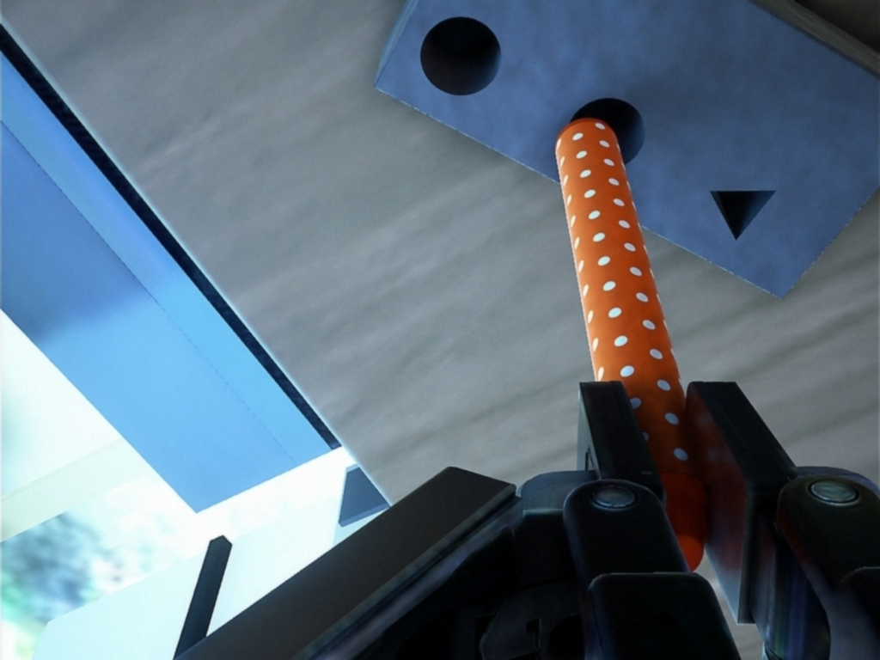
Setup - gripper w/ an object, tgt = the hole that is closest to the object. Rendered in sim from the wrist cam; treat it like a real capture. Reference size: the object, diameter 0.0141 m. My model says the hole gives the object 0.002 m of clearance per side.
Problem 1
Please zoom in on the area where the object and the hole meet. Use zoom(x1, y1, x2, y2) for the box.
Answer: zoom(450, 30, 710, 290)
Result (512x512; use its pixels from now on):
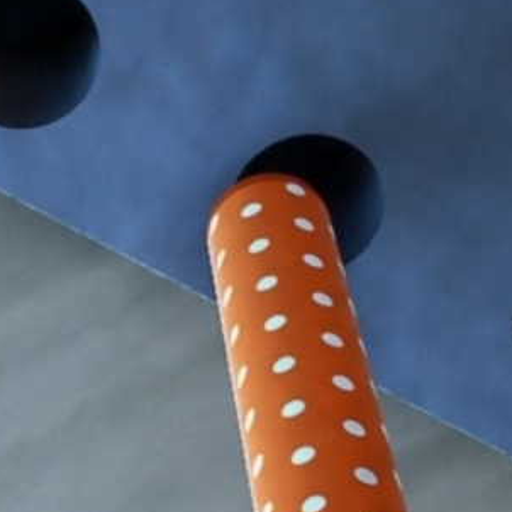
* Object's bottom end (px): (266, 224)
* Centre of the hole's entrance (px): (306, 207)
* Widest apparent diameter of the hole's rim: 157 px
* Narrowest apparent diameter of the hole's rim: 140 px
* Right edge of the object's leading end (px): (326, 210)
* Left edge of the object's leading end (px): (207, 237)
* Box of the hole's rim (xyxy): [229, 134, 383, 277]
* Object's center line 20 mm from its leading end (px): (287, 319)
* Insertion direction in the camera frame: [0.04, -0.56, 0.83]
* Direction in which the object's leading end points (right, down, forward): [-0.01, -0.65, 0.76]
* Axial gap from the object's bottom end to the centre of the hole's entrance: 6.4 mm
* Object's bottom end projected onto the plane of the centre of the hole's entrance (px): (262, 202)
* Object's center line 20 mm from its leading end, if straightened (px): (279, 300)
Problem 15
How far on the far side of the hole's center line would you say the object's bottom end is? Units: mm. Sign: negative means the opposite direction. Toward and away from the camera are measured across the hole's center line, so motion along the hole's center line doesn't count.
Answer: -1.8
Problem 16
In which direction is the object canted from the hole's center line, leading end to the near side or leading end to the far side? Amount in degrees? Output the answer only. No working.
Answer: Near side, 7°
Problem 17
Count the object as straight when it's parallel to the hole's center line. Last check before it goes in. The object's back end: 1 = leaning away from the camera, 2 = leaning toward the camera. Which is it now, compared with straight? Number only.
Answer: 1
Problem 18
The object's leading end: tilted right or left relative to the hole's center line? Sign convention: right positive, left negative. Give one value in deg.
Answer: -1
